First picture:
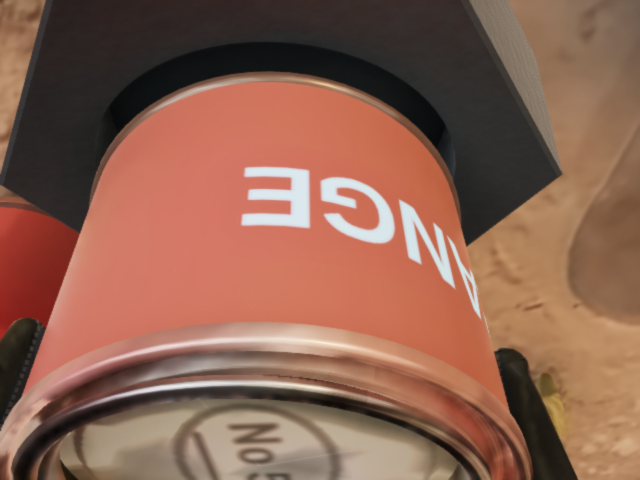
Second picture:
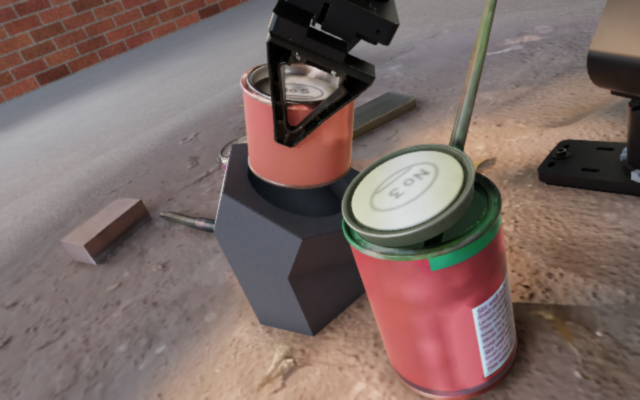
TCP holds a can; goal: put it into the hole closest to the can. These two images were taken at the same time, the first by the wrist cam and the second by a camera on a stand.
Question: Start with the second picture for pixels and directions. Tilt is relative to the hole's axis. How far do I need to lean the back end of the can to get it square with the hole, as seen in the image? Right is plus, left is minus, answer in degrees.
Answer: 15°
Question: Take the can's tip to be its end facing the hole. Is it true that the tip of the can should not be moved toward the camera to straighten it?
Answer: No
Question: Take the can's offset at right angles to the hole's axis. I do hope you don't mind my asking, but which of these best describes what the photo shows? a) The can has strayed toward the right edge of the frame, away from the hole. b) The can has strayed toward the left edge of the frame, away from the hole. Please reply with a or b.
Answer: b
